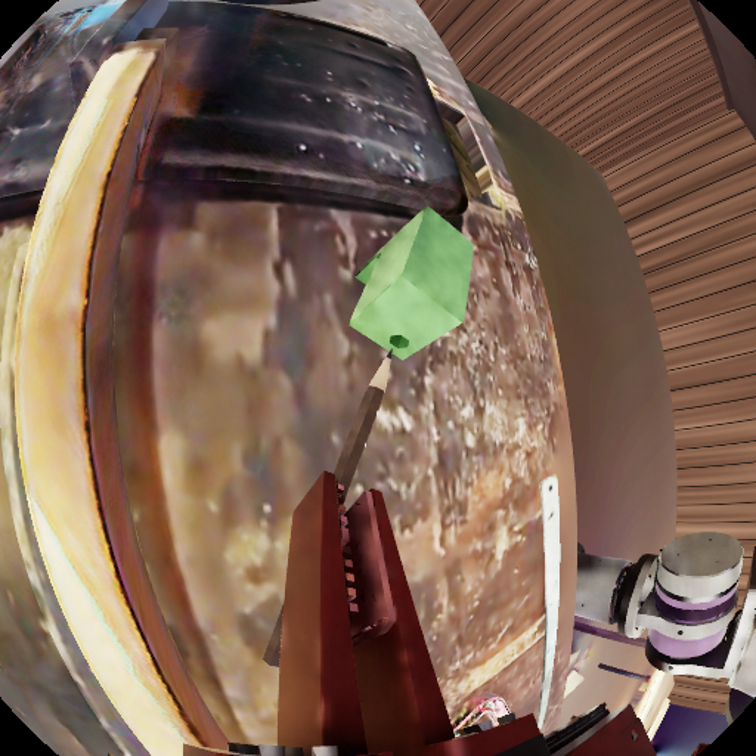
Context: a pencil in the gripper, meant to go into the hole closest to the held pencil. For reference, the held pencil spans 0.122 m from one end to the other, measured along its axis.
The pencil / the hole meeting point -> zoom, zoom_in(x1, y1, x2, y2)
zoom_in(300, 300, 450, 450)
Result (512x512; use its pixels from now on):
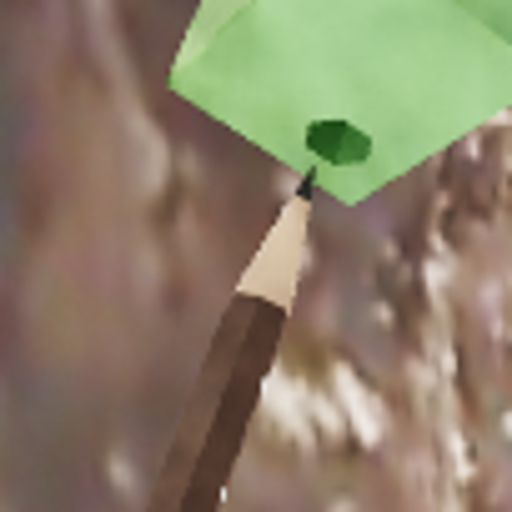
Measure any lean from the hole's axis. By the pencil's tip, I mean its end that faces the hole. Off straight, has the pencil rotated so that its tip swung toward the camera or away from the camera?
Toward the camera
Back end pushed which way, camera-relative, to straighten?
Toward the camera.
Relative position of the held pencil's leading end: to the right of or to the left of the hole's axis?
left
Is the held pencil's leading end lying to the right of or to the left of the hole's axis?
left
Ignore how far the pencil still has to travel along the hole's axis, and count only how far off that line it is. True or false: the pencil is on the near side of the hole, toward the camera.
True
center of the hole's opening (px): x=338, y=142
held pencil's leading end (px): x=313, y=168
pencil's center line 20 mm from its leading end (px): x=247, y=340
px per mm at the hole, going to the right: 9.1
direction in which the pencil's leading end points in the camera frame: [0.34, -0.89, 0.30]
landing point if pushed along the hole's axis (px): x=327, y=126
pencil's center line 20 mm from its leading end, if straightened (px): x=262, y=326
